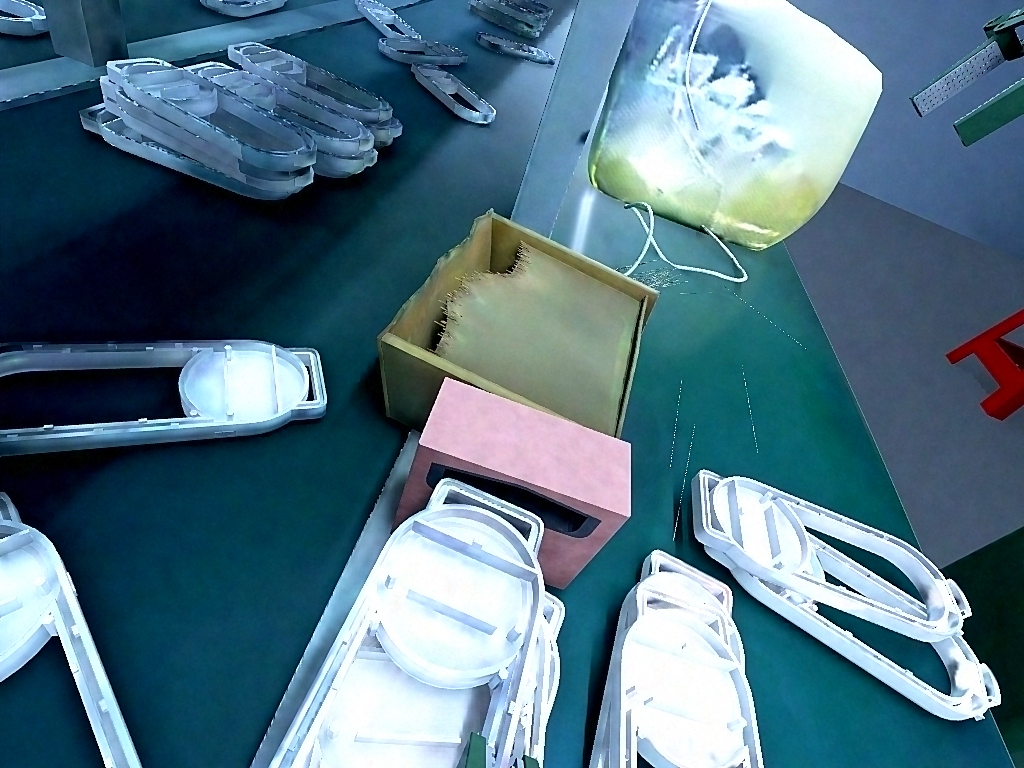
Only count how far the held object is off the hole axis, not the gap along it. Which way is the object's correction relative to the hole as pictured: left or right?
Right
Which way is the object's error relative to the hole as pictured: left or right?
Left
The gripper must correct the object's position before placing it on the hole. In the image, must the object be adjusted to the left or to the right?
To the right
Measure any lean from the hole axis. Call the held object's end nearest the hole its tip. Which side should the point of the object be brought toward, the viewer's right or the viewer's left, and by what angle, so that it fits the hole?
The viewer's left, 6°
